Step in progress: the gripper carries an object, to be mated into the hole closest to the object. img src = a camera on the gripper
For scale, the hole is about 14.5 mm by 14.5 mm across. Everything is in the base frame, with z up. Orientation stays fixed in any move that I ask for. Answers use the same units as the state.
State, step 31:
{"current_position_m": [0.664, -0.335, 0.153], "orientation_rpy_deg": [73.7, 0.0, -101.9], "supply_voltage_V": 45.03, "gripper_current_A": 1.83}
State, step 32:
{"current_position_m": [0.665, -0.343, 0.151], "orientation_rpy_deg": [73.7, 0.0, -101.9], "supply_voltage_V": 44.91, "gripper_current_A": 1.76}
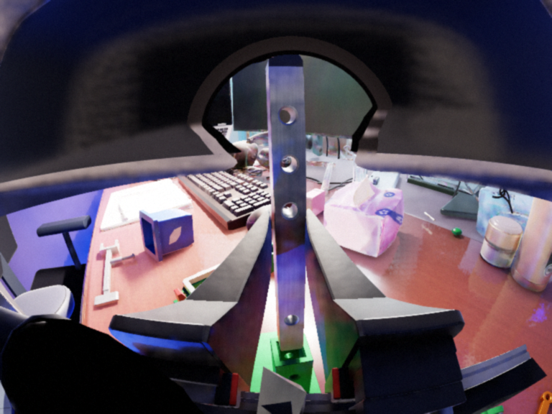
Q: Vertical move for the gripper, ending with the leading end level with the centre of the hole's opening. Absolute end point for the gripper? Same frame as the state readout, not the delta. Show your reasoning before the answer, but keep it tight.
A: Now at [0.665, -0.343, 0.151]
Move by [0.000, 0.000, -0.007]
x: 0.665 + 0.000 = 0.665
y: -0.343 + 0.000 = -0.343
z: 0.151 - 0.007 = 0.144
Answer: [0.665, -0.343, 0.144]
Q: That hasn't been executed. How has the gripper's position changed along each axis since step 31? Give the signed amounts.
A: [0.001, -0.008, -0.002]
